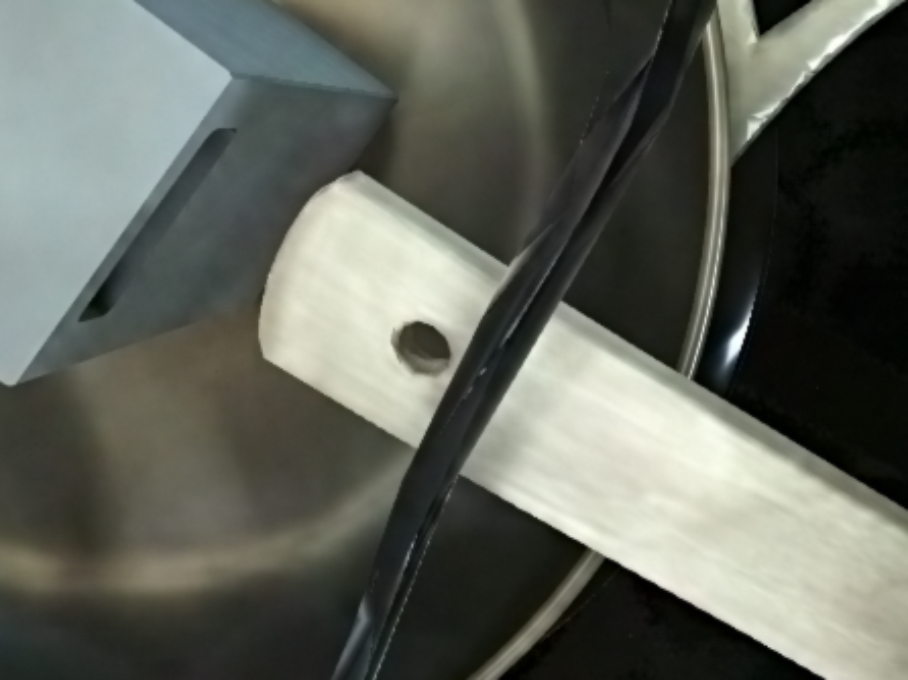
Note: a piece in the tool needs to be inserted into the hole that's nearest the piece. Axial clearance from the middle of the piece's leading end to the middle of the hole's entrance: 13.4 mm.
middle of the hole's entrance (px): (158, 224)
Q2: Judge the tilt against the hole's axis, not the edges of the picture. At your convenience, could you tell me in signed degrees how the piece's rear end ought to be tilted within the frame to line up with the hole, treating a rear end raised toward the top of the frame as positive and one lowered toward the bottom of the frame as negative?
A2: -5.3°
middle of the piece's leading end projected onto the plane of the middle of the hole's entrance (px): (193, 183)
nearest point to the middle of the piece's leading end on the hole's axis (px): (250, 291)
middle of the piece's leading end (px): (284, 249)
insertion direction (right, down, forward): [-0.80, -0.60, -0.07]
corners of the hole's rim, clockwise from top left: (212, 127), (240, 128), (107, 314), (73, 324)
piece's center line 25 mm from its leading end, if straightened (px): (451, 371)
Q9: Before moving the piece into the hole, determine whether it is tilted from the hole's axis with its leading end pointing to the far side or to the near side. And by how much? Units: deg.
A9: 4.6° to the far side
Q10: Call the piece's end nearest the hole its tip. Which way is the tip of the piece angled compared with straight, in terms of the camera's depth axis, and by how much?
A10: Away from the camera, 4.6°
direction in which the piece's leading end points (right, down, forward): [-0.86, -0.51, -0.01]
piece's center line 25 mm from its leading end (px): (461, 354)
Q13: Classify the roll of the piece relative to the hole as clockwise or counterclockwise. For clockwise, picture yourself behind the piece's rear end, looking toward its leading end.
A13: counterclockwise
